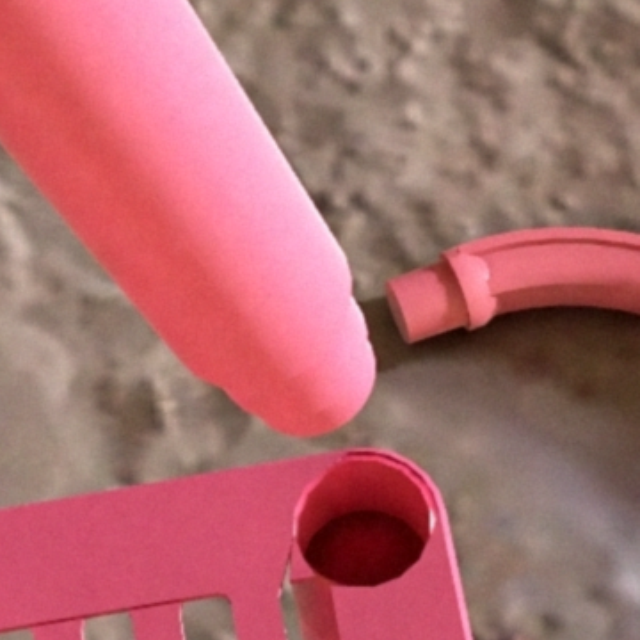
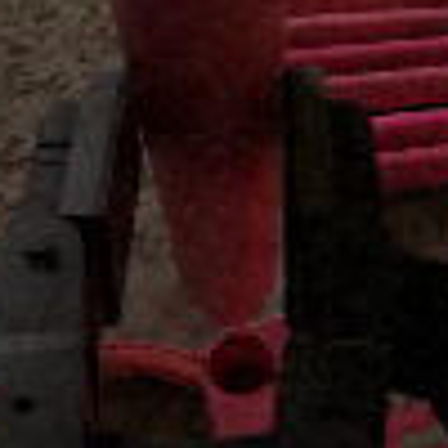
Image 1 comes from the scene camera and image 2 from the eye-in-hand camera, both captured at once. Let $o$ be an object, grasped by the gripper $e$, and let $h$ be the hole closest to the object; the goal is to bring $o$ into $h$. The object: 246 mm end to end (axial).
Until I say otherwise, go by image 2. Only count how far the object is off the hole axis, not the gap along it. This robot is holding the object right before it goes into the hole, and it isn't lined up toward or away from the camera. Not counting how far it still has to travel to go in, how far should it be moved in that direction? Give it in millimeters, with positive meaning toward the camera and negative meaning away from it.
-5 mm
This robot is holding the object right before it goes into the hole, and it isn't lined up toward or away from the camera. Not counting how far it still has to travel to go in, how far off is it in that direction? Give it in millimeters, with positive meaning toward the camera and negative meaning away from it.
+5 mm
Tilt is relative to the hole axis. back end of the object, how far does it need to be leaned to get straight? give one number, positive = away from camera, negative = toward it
+13°
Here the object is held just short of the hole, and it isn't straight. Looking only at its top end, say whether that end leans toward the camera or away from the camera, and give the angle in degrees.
Toward the camera, 13°
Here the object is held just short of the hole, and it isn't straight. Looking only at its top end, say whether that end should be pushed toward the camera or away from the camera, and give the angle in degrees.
Away from the camera, 13°
